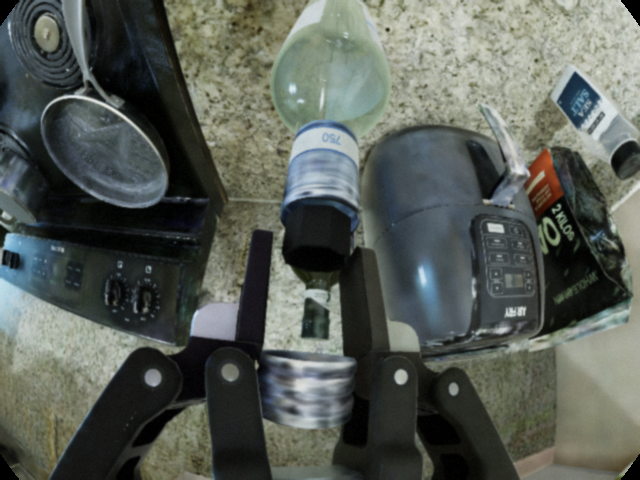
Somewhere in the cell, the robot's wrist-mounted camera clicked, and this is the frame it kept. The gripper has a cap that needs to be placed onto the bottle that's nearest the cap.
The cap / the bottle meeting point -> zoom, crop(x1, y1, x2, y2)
crop(160, 180, 420, 440)
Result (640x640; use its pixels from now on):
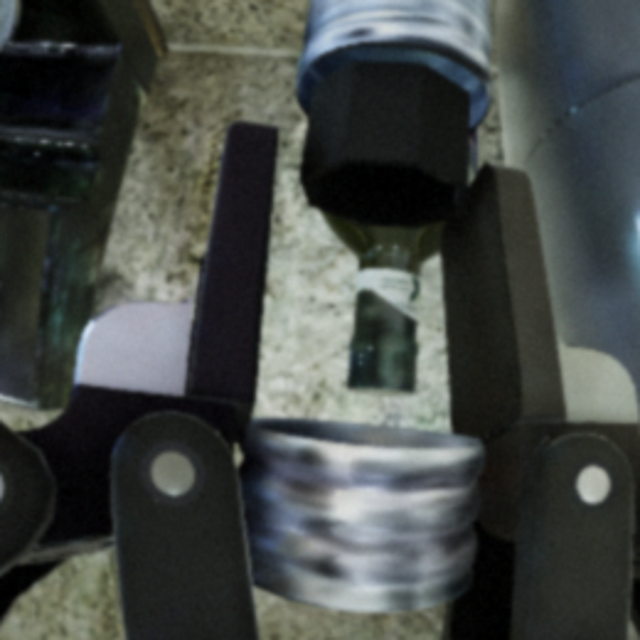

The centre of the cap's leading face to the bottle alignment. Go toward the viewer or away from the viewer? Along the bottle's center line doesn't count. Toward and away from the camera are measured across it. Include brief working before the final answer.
Leading end at (363, 432), bottle at (385, 197)
Gap along the axis ≈ 32.1 mm
Pushed straight on, it lands at (383, 191)
Its miss has a component of 5.6 px toward the viewer
Scale that way ≈ 2.93 px/mm
Offset = 5.6 / 2.93 = 1.9 mm
Answer: Away

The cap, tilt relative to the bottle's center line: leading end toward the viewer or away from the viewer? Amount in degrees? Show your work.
If it were straight, the cap would be seen about 87° from end-on
It's seen about 95° from end-on
Its tail end leans 95 - 87 = 8° away from the viewer, so its leading end points toward the viewer
Answer: 8 degrees toward

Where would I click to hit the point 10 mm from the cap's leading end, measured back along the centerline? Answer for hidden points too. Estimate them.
(355, 511)

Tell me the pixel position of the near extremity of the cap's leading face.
(361, 446)

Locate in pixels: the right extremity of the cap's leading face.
(484, 441)

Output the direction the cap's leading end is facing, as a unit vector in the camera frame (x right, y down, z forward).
[0.09, -0.94, 0.34]

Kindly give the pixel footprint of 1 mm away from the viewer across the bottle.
2.9
